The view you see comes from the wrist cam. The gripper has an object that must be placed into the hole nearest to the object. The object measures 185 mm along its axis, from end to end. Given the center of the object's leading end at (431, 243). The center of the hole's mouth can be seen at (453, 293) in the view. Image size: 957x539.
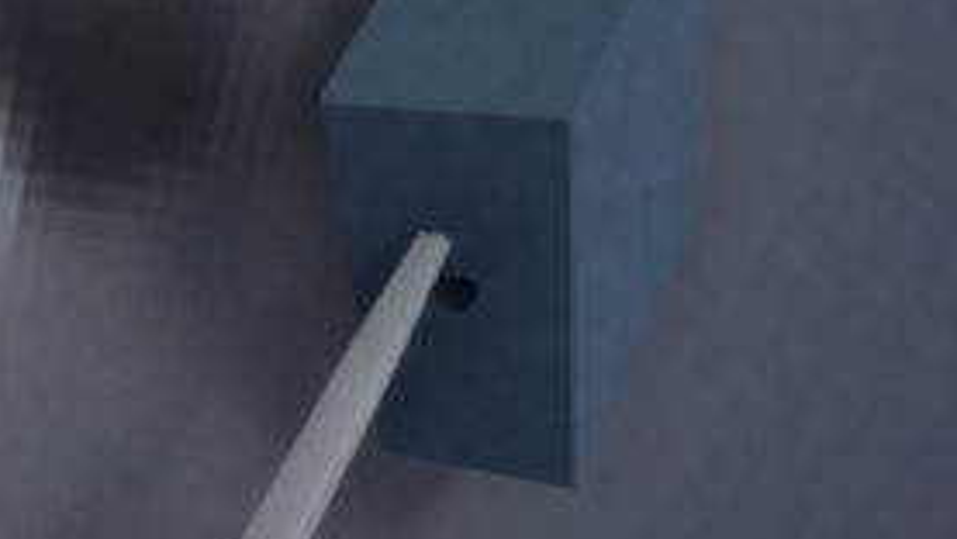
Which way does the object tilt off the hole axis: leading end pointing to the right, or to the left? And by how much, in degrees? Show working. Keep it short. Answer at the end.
Leading end at (431, 243)
30 mm back along its center line: (301, 492)
If it were straight, that would be at (300, 492)
The difference has a component of 0.5 px to the right
At about 11.78 px/mm, that's 0.5 / 11.78 = 0.0 mm
Its tail end leans asin(0.0 / 30) = 0° that way
So: 0 deg

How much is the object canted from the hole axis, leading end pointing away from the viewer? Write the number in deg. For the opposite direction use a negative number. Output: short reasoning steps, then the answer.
If it were straight, the object would be seen about 49° from end-on
It's seen about 49° from end-on
Its tail end leans 49 - 49 = 0°
So: 0

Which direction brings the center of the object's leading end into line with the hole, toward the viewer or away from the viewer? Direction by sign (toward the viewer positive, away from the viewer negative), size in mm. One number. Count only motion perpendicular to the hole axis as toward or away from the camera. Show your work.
Leading end at (431, 243), hole at (453, 293)
Gap along the axis ≈ 4.9 mm
Pushed straight in, it lands at (451, 205)
Its miss has a component of 81.1 px toward the viewer
Scale that way ≈ 7.16 px/mm
Offset = 81.1 / 7.16 = 11.3 mm
So: -11.3

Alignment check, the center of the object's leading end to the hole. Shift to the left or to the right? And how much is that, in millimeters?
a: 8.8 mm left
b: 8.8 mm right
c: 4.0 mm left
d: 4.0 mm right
d
